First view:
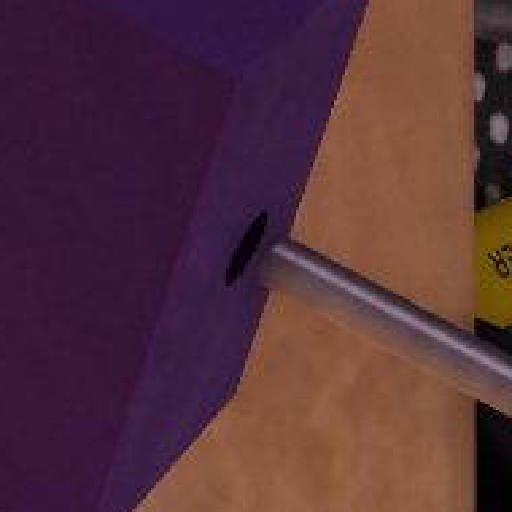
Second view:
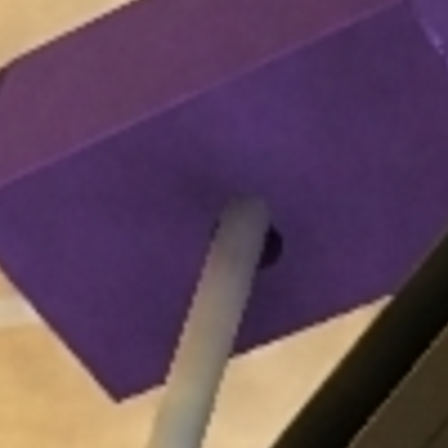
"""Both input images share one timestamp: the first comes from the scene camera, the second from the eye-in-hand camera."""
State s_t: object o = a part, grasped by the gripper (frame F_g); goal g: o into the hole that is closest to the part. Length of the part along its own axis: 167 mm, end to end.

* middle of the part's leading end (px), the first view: (263, 254)
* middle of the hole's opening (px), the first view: (246, 248)
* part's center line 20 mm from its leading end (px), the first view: (465, 360)
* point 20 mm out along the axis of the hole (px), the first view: (446, 355)
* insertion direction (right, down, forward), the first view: [-0.86, -0.46, 0.22]
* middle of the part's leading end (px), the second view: (249, 208)
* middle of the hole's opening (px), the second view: (247, 241)
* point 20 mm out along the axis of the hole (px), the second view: (205, 374)
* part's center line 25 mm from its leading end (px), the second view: (197, 374)
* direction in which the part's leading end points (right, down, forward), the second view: [0.18, -0.60, 0.78]
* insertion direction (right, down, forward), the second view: [0.19, -0.62, 0.76]
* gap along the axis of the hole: 3 mm
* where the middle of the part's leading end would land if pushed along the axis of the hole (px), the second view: (255, 190)
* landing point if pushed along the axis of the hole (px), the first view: (233, 238)
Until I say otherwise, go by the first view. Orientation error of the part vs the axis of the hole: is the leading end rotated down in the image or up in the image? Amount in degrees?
0°
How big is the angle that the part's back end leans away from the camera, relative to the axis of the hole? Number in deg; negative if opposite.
-1
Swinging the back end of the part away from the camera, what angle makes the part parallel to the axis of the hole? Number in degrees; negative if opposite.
1
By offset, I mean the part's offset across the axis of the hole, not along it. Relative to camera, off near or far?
Near
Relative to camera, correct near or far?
Far
